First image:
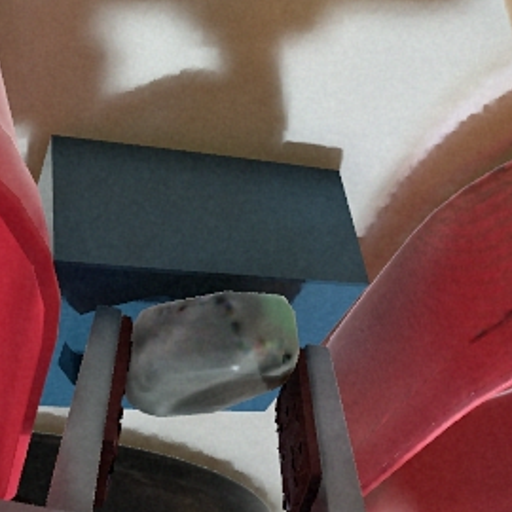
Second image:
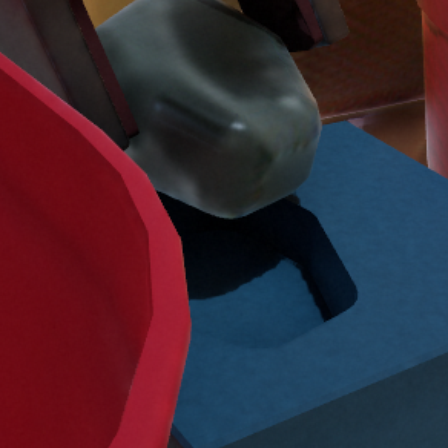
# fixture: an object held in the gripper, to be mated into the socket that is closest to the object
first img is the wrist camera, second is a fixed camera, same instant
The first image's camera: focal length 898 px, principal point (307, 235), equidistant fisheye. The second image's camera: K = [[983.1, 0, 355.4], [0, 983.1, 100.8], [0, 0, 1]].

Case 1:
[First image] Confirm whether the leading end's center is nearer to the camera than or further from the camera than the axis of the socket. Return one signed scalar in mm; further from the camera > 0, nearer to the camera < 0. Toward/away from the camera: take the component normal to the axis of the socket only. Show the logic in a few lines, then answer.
The first image: leading end at (201, 320), socket at (135, 347)
The second image: leading end at (198, 140), socket at (229, 249)
Let g be the gap along the axis, d the offset away from the first image's camera, and s the offset to the right in the first image
s ≈ 15.6 mm
In the first image it looks -4.4 mm out along the axis: 0.88 g + 0.48 d - 0.02 s = -4.4
In the second image it looks -6.1 mm across the axis (right is positive): 0.79 d + 0.62 s = -6.1
Solving: g = 6.2 mm, d = -20.0 mm
Answer: -20.0
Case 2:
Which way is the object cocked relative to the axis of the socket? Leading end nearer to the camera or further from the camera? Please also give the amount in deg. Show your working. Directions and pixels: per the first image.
If it were straight, the object would be seen about 60° from end-on
It's seen about 72° from end-on
Its back end leans 72 - 60 = 12° further from the camera, so its leading end points nearer to the camera
Answer: nearer, 12°
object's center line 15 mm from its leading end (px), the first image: (208, 388)
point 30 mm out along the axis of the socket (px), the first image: (148, 466)
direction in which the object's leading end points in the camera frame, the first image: [-0.13, -0.91, 0.39]
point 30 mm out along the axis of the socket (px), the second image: (240, 51)
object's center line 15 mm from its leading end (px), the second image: (213, 61)
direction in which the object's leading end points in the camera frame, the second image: [-0.24, 0.85, 0.47]
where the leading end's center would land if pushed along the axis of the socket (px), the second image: (196, 174)
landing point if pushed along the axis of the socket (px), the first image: (198, 296)
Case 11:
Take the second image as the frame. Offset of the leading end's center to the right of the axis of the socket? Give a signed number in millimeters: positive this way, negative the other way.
-5.5
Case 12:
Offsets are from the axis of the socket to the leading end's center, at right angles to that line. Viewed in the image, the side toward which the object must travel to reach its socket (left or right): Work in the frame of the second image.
Right
